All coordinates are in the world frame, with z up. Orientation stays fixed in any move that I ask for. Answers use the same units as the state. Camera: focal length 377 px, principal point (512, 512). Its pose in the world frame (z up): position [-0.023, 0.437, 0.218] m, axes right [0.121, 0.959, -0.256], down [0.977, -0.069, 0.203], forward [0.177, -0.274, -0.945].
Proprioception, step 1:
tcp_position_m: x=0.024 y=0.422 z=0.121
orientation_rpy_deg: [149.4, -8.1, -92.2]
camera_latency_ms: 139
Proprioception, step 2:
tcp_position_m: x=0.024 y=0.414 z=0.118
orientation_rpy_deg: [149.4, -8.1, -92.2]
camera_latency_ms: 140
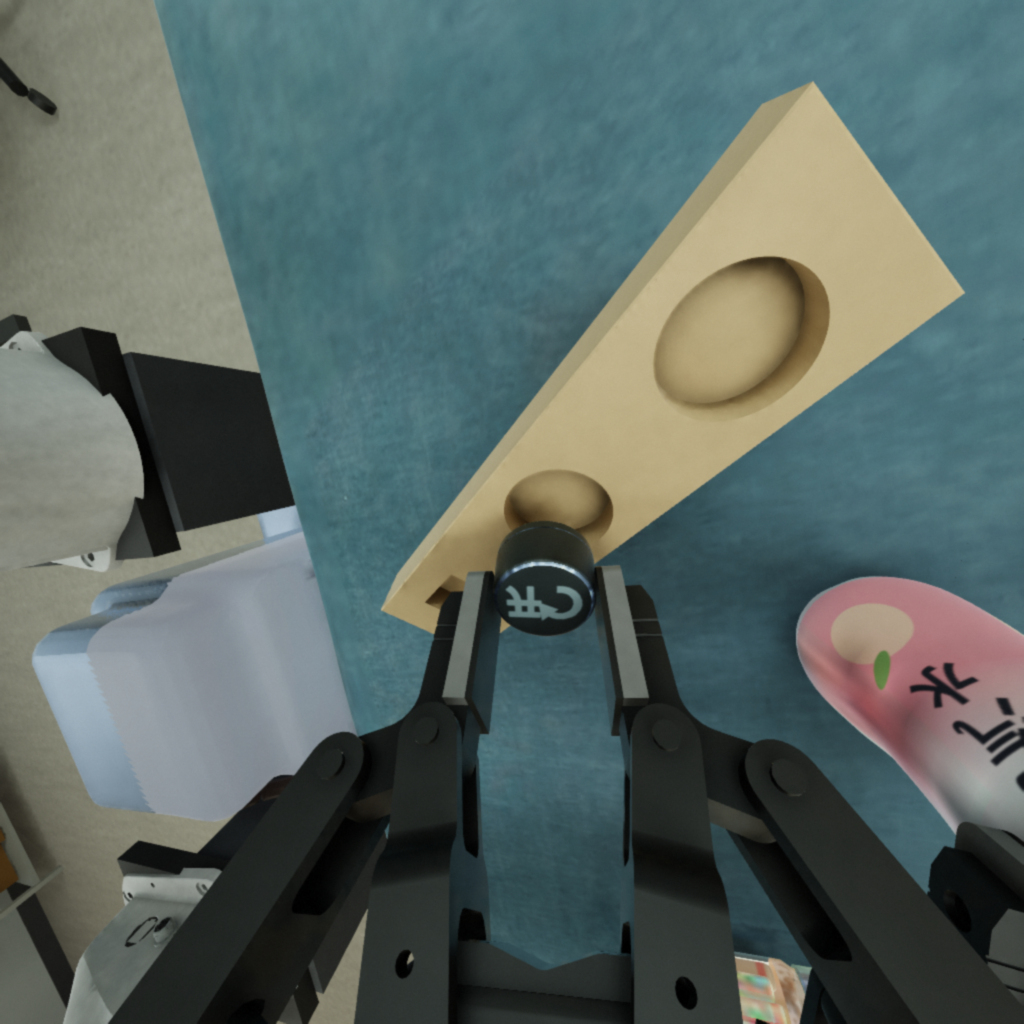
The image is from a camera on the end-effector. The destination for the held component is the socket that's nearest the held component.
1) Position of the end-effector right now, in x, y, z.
x=0.024 y=0.414 z=0.118

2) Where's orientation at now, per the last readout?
[149.4, -8.1, -92.2]

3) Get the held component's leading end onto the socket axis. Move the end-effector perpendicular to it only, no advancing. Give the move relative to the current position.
x=-0.006 y=0.005 z=0.003
